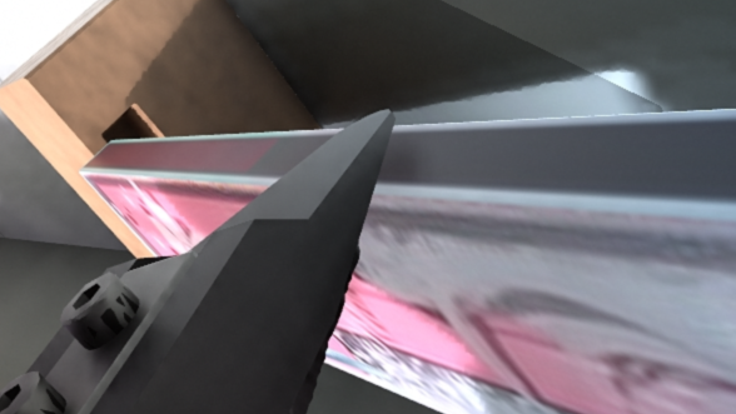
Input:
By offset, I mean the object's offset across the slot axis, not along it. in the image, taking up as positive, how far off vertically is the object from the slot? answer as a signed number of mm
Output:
-9.5 mm
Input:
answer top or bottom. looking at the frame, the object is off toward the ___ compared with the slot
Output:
bottom
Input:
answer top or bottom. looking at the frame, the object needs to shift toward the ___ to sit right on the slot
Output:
top
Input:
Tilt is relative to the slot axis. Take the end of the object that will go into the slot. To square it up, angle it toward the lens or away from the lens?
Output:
Toward the lens
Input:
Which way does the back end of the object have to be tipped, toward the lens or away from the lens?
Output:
Away from the lens
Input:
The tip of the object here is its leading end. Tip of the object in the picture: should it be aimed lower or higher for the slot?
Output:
lower
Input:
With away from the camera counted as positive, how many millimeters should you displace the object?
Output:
8.9 mm
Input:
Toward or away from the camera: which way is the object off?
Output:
Toward the camera
